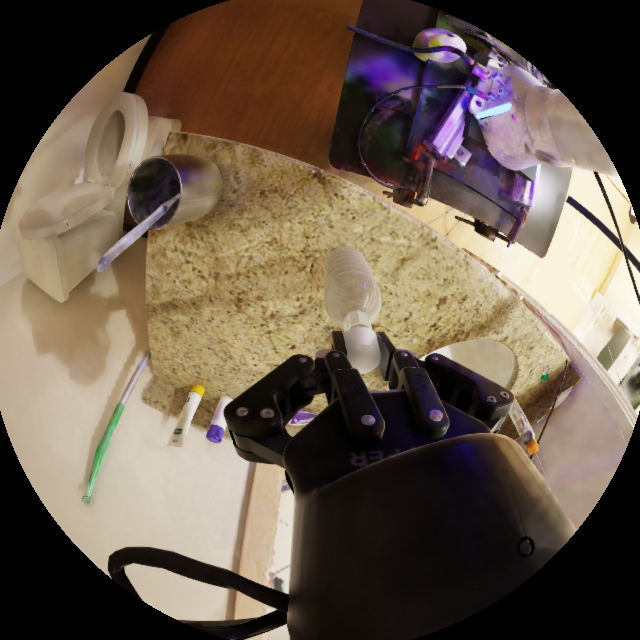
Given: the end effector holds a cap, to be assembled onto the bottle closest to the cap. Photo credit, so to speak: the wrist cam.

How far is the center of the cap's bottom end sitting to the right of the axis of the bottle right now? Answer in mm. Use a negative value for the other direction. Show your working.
Leading end at (358, 340), bottle at (359, 333)
Gap along the axis ≈ 13.9 mm
Pushed straight on, it lands at (356, 329)
Its miss has a component of 2.2 px left
Scale that way ≈ 1.24 px/mm
Offset = 2.2 / 1.24 = 1.8 mm
Answer: -1.8
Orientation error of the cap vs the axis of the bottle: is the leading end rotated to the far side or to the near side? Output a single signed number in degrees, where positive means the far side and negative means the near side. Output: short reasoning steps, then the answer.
If it were straight, the cap would be seen about 39° from end-on
It's seen about 46° from end-on
Its back end leans 46 - 39 = 7° to the far side, so its leading end points to the near side
Answer: -7
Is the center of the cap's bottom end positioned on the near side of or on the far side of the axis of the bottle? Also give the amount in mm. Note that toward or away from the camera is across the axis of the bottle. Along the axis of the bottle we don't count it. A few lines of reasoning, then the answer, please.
Leading end at (358, 340), bottle at (359, 333)
Gap along the axis ≈ 13.9 mm
Pushed straight on, it lands at (356, 329)
Its miss has a component of 4.5 px to the near side
Scale that way ≈ 0.99 px/mm
Offset = 4.5 / 0.99 = 4.5 mm
Answer: near side, 4.5 mm
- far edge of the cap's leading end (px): (360, 353)
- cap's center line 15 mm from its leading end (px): (360, 355)
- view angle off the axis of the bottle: 38°
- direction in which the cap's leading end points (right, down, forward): [-0.01, -0.64, 0.76]
